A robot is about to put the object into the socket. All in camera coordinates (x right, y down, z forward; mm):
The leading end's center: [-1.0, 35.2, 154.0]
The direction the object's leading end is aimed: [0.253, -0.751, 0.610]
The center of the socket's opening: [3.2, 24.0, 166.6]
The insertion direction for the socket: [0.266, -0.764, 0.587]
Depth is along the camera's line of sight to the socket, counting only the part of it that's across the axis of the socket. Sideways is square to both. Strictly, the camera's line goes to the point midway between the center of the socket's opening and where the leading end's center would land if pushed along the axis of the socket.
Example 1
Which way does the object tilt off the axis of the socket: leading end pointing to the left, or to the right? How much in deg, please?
1 deg left

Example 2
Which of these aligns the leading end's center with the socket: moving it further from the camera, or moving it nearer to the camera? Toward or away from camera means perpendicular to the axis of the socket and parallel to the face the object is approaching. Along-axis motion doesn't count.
Further

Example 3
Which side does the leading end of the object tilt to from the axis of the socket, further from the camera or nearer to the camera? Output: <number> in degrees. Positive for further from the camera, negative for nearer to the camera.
2
